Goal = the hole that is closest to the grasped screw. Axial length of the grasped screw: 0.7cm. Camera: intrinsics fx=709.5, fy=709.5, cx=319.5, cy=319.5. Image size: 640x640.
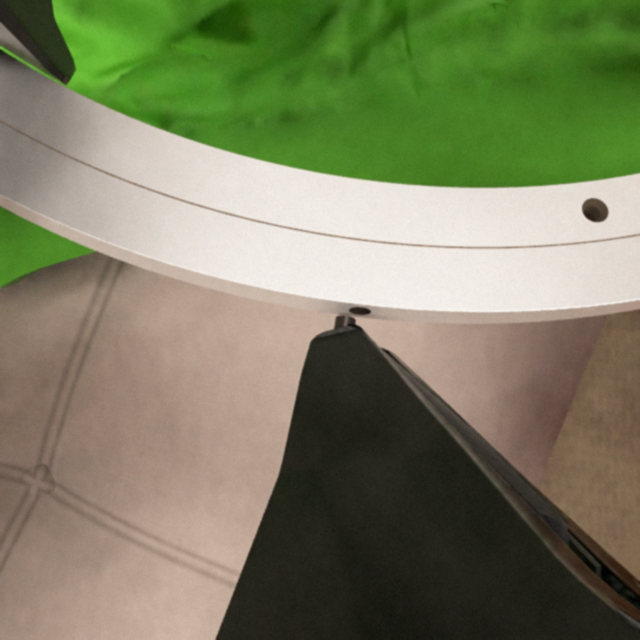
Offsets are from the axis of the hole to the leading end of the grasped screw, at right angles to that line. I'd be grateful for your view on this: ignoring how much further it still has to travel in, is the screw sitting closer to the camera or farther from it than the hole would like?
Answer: farther
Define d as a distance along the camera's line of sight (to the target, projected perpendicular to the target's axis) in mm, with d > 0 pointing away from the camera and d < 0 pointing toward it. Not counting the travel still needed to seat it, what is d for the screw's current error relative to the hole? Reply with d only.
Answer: 2.1
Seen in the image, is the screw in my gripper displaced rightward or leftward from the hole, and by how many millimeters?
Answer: Leftward, 2.7 mm
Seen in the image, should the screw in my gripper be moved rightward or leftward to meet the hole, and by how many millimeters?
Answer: Rightward, 2.7 mm
